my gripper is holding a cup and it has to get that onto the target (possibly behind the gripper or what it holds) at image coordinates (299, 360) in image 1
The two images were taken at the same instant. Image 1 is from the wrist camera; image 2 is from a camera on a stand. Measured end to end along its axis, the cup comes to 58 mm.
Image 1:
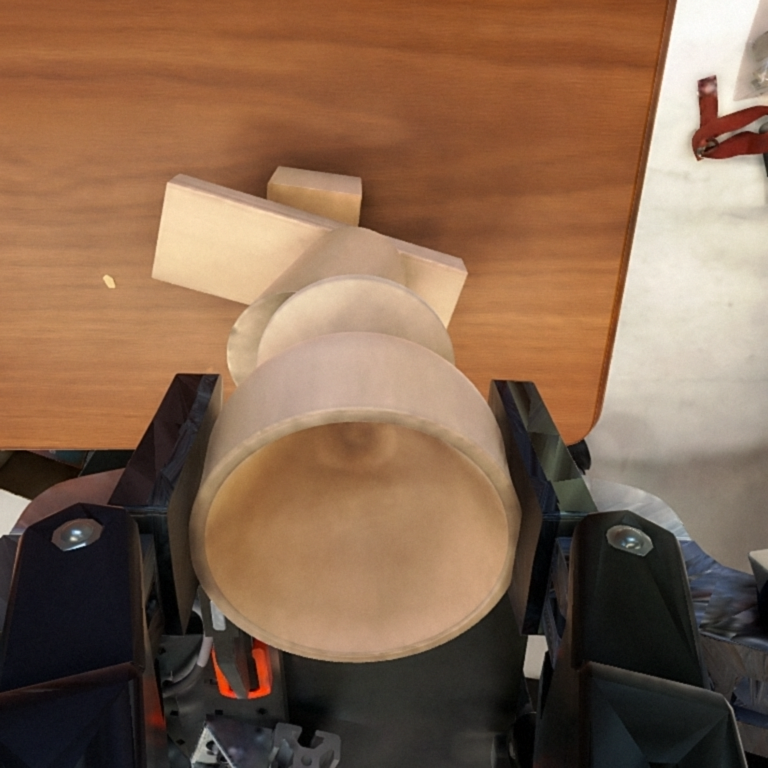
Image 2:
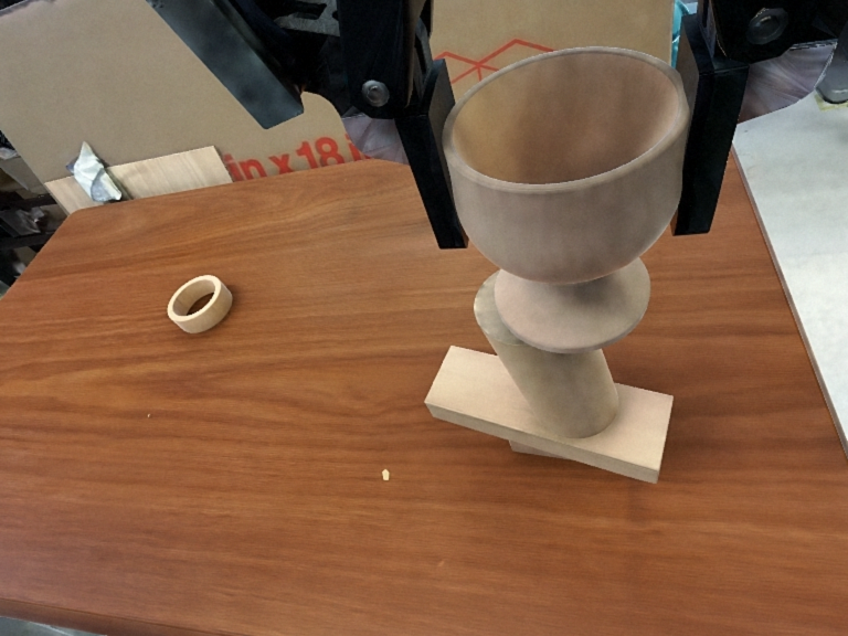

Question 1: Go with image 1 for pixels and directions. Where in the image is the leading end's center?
x=356, y=364
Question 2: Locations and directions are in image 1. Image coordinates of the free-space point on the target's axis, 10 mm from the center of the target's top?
x=295, y=382
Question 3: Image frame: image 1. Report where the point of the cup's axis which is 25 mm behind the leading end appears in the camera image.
x=357, y=426
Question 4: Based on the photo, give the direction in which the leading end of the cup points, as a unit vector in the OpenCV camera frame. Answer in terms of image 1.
[-0.04, -0.48, 0.88]
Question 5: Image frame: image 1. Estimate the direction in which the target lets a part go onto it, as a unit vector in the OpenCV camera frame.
[-0.02, -0.46, 0.89]
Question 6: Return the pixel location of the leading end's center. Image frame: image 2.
x=569, y=293
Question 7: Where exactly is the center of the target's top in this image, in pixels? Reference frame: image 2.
x=526, y=300
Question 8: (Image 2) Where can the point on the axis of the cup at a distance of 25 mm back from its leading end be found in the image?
x=565, y=230
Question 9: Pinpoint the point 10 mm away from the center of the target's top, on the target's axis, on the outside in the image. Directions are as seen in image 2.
x=521, y=278
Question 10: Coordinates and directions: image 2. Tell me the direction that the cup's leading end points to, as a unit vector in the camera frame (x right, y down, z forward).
[0.26, 0.58, 0.77]
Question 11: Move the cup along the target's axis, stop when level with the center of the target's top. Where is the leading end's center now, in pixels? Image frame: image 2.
x=569, y=297
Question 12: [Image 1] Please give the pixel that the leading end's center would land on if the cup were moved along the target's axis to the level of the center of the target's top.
x=356, y=360
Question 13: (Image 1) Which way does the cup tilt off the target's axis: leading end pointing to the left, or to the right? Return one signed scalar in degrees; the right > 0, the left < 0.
-1
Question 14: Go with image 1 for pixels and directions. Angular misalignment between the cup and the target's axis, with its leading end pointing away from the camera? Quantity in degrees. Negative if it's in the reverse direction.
-1
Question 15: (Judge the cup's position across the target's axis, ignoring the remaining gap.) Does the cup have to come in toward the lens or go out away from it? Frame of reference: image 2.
out
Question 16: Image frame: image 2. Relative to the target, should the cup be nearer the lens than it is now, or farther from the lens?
Farther
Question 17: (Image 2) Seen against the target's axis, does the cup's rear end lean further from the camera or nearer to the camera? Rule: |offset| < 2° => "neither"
neither
